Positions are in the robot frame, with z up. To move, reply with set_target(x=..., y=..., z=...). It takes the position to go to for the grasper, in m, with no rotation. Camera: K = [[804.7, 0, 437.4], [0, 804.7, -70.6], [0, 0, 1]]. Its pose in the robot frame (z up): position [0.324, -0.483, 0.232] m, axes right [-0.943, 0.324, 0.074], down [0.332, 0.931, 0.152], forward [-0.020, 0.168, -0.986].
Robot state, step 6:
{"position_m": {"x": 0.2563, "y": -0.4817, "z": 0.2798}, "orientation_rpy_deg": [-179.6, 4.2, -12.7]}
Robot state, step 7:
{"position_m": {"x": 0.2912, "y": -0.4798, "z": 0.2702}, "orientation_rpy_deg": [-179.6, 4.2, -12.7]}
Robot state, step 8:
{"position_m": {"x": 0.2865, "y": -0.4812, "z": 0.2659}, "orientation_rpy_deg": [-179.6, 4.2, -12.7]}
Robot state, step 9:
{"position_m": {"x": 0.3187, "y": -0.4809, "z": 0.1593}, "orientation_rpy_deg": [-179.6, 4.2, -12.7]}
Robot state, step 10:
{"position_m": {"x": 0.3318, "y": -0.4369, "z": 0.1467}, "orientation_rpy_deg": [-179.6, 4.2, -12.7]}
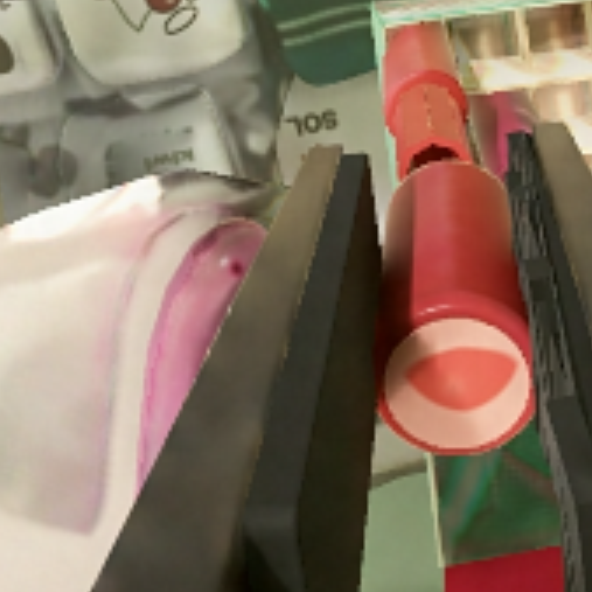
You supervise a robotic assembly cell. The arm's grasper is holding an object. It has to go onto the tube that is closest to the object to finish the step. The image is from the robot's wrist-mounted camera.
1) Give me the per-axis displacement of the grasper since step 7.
{"x": 0.0406, "y": 0.0429, "z": -0.1235}

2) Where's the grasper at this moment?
{"x": 0.3318, "y": -0.4369, "z": 0.1467}

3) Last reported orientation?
[-179.6, 4.2, -12.7]
